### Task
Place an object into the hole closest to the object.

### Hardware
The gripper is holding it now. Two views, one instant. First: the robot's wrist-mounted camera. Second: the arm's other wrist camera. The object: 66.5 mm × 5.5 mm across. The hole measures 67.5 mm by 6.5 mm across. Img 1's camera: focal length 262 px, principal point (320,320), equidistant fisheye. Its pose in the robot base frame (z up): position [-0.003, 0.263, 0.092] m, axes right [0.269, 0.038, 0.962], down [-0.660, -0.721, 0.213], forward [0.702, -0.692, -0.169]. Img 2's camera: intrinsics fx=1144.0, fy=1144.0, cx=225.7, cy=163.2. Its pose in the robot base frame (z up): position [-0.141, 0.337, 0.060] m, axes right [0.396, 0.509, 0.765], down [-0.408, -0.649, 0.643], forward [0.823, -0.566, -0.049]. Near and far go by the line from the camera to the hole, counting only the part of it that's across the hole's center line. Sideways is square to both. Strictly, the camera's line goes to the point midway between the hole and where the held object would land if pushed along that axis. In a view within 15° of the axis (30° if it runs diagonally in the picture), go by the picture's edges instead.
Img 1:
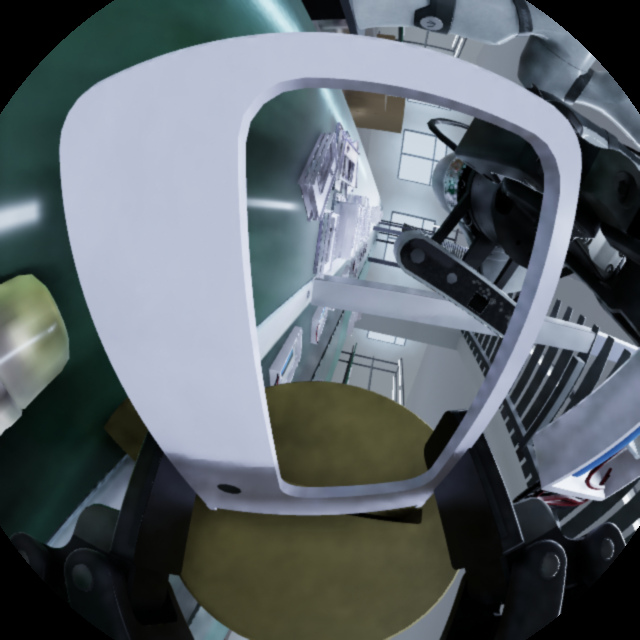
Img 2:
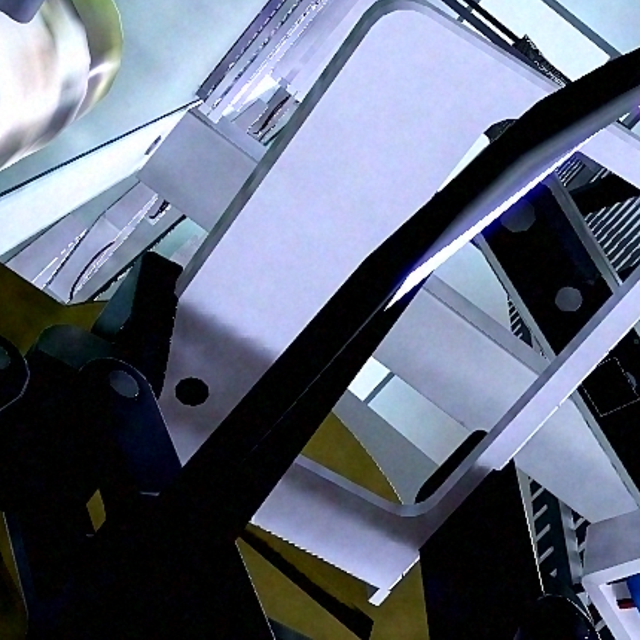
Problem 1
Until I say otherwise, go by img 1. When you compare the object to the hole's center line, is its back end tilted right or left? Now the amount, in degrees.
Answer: 3° left

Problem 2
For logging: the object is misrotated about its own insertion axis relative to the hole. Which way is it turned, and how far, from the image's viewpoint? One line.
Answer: counterclockwise 16 degrees

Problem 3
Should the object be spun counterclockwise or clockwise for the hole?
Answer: Clockwise

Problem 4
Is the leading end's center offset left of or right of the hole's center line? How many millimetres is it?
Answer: 2.3 mm left

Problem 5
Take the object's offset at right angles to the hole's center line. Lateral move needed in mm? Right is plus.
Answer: 2.3 mm

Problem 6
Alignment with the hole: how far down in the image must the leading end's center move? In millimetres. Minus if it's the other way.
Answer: -4.4

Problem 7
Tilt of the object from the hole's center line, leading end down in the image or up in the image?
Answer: Down

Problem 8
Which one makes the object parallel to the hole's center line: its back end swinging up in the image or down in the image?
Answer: Down
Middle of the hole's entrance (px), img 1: (323,499)
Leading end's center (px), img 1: (316,510)
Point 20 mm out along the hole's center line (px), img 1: (329,480)
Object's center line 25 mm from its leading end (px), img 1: (318,478)
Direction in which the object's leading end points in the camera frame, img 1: [-0.03, 0.86, 0.51]
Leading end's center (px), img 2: (227,519)
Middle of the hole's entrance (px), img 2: (231,515)
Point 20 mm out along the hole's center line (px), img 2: (294,452)
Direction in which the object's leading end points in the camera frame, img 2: [-0.53, 0.77, 0.37]
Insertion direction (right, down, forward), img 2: [-0.56, 0.70, 0.43]
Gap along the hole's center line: 2.5 mm
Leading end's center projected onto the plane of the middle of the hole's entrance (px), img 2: (219,527)
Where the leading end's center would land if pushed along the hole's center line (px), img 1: (315,512)
